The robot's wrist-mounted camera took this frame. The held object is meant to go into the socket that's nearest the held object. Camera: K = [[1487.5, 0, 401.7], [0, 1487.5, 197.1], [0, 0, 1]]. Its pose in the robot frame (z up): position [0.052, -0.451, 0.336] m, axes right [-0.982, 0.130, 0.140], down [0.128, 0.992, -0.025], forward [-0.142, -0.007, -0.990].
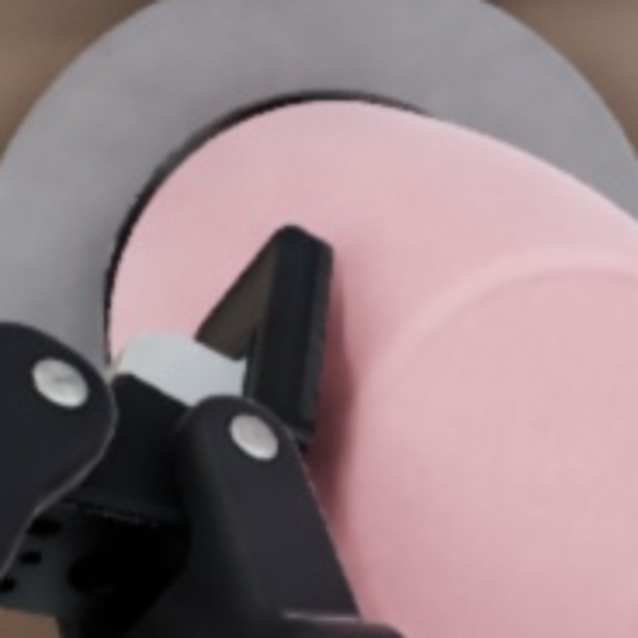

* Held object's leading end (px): (334, 323)
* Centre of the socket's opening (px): (330, 315)
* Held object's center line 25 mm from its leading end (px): (372, 350)
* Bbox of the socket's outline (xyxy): [100, 89, 551, 543]
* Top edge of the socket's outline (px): (330, 89)
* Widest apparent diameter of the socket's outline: 456 px
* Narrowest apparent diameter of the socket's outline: 448 px
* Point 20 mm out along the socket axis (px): (341, 321)
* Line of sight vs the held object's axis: 17°
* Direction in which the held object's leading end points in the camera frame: [-0.29, -0.09, 0.95]

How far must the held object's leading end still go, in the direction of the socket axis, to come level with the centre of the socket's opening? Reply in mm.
Can't tell exactly from nearly end-on: roughly 0 to 21 mm. A side view would help.
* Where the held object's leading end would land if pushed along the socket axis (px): (327, 318)
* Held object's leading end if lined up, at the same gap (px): (338, 319)

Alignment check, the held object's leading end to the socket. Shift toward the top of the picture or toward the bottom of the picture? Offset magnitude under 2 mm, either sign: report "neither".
neither

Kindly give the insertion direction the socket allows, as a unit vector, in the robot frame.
[0.00, 0.00, -1.00]

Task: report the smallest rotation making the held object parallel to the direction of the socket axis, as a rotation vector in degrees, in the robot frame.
[8, 8, 0]

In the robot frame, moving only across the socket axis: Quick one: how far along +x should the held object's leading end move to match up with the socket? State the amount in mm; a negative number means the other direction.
-0.7

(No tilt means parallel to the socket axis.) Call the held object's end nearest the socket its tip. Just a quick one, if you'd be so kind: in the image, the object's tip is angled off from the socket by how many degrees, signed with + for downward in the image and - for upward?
-7°

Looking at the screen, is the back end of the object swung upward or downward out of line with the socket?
downward

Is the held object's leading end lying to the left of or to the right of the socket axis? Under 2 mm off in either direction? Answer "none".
none

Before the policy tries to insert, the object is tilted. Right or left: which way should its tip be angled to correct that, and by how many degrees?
Right, 9 degrees

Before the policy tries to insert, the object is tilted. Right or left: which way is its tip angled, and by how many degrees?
Left, 9 degrees
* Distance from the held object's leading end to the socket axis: 0.9 mm
